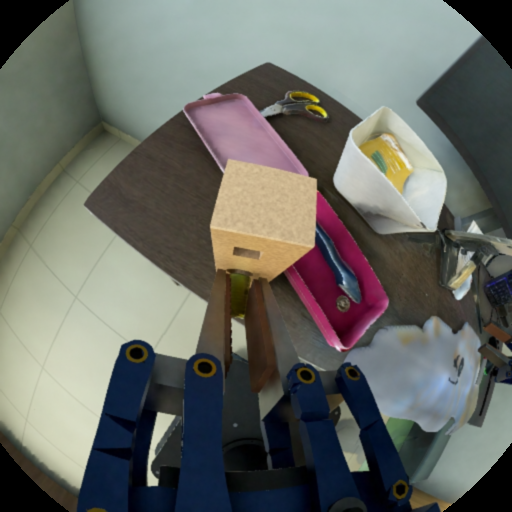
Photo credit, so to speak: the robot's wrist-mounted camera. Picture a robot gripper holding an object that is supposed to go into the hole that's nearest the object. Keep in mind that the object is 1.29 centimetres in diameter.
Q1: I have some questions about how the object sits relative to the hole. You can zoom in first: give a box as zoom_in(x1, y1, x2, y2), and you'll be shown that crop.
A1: zoom_in(210, 240, 310, 340)
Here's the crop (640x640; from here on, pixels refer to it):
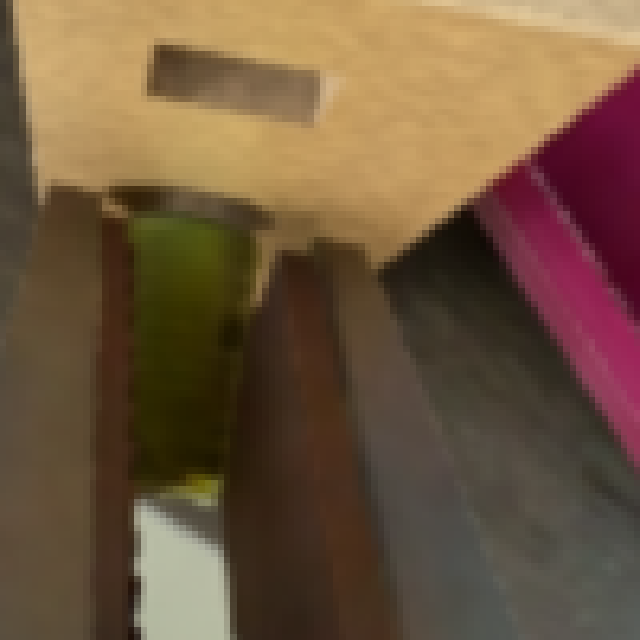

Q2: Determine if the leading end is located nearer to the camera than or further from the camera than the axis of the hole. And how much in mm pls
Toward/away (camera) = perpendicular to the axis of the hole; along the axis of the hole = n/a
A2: Unclear from this view: probably between 8.0 mm nearer and 4.0 mm further. I'd look again from closer, or from another side.

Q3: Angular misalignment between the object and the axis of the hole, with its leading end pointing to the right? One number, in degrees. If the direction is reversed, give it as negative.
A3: 0

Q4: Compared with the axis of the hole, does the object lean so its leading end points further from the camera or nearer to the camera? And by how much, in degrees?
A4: 1° further

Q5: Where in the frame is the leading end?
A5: (190, 228)

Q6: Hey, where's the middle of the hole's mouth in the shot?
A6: (192, 209)

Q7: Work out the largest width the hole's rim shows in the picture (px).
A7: 181

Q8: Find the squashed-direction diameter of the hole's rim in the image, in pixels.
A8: 38

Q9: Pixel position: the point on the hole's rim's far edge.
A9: (189, 226)

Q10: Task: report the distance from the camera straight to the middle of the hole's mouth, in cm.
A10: 11.8 cm

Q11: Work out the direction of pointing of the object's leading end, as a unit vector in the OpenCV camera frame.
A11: [0.14, -0.94, 0.30]

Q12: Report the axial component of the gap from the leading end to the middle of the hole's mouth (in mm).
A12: 1.3

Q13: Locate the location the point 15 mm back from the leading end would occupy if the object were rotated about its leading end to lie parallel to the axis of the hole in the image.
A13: (161, 401)

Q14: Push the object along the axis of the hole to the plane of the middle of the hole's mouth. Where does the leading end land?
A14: (192, 213)
